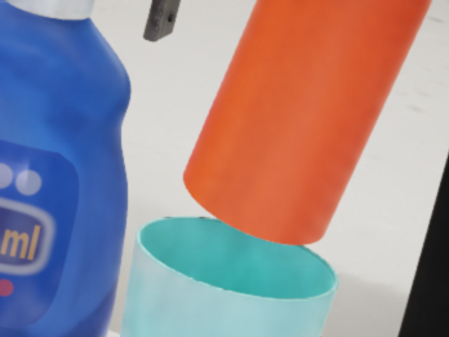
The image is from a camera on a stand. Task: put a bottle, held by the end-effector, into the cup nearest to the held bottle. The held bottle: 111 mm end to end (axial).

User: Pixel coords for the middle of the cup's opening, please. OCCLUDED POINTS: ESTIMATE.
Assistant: (237, 257)
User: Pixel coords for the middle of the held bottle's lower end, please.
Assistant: (254, 203)
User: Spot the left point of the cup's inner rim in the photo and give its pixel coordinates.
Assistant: (140, 231)
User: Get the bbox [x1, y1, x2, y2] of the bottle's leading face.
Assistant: [182, 162, 325, 246]
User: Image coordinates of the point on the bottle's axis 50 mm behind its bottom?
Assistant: (340, 9)
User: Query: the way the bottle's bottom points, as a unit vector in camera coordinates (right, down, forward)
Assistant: [-0.37, 0.83, 0.42]
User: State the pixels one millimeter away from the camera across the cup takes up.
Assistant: 1.5
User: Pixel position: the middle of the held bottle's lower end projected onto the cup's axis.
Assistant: (253, 198)
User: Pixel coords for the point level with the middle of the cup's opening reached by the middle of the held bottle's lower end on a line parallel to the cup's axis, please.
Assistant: (238, 262)
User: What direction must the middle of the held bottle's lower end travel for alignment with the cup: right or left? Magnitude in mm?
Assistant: left, 0.5 mm
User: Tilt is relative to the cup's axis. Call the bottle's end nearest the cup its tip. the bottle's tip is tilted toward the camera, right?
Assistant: no
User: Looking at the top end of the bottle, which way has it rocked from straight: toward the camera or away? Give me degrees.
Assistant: Toward the camera, 6.3°
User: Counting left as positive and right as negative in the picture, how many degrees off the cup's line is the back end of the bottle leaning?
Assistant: -8.6°
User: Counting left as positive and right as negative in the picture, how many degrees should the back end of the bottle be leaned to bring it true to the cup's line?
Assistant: 8.6°
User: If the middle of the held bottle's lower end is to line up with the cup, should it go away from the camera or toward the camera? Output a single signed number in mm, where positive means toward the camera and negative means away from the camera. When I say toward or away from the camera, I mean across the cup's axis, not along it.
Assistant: -3.8
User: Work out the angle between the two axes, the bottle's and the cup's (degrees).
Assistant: 10.6 deg
